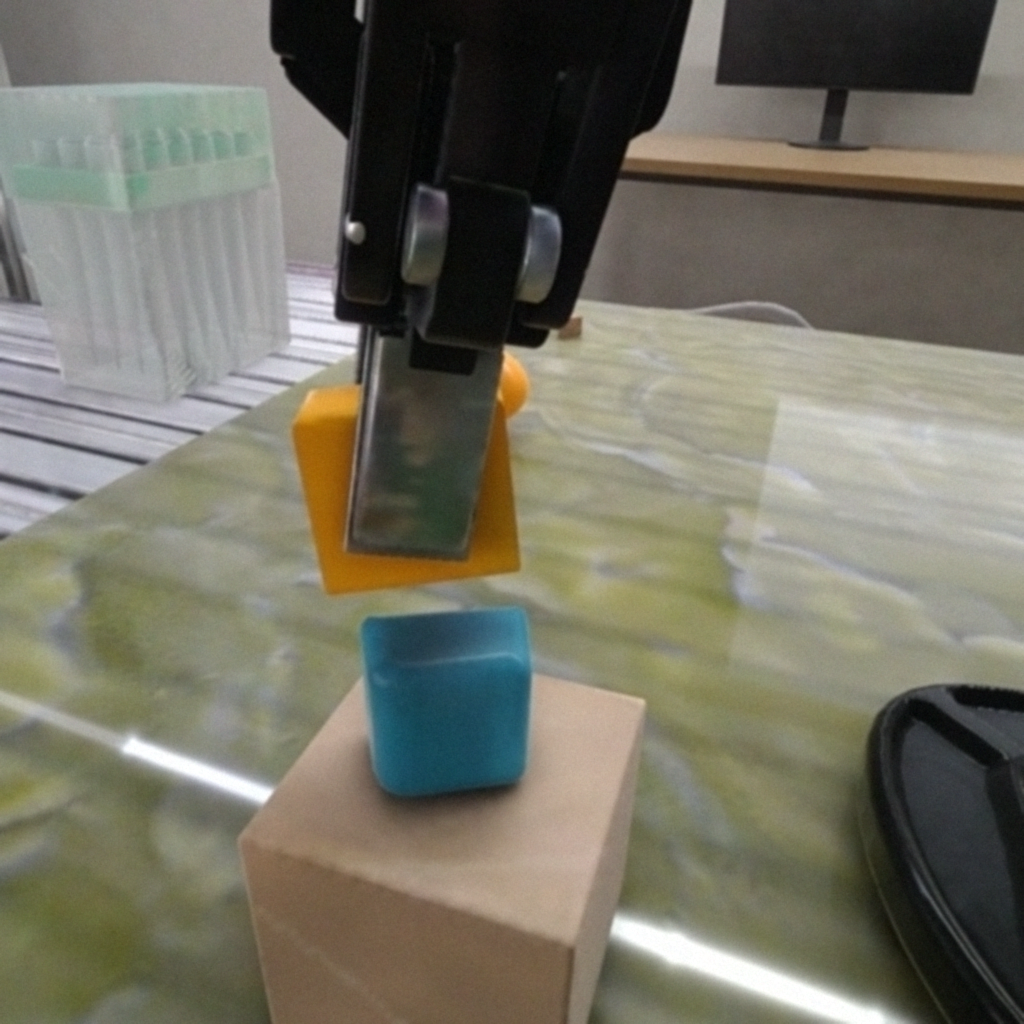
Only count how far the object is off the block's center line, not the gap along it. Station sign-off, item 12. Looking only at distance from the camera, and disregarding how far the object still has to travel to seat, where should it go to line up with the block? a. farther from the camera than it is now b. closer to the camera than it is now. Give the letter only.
b
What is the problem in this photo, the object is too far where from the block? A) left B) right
A
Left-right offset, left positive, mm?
3.8 mm
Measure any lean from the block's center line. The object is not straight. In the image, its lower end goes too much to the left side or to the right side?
right
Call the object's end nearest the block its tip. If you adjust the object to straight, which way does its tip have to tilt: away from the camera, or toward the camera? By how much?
Away from the camera, 6 degrees
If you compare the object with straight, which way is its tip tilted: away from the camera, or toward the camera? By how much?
Toward the camera, 6 degrees
